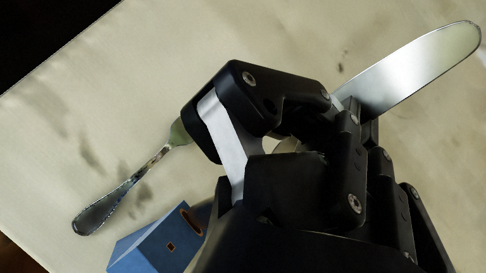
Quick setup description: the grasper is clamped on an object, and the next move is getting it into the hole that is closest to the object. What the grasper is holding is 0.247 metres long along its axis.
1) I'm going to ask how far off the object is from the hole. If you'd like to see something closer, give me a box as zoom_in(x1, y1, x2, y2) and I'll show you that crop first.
zoom_in(140, 150, 240, 250)
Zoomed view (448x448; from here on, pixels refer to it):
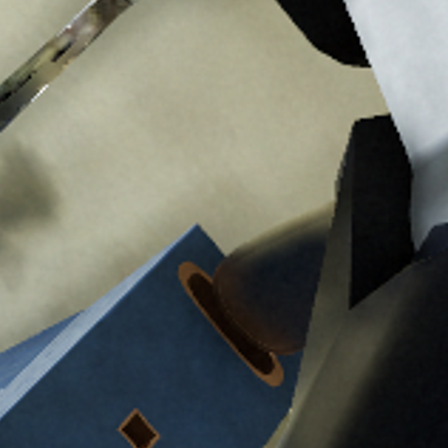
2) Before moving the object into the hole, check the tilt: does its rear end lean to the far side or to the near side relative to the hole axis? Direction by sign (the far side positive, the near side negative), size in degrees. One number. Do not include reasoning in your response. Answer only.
-22
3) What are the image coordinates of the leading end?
(239, 321)
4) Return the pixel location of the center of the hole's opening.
(231, 323)
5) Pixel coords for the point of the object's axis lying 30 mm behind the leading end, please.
(311, 271)
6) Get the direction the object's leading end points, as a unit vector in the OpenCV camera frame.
[-0.54, 0.48, 0.69]
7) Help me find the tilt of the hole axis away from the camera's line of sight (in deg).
53°
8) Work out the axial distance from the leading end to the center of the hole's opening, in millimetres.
2.3 mm
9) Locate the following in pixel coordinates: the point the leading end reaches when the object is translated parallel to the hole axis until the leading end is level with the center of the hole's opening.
(231, 326)
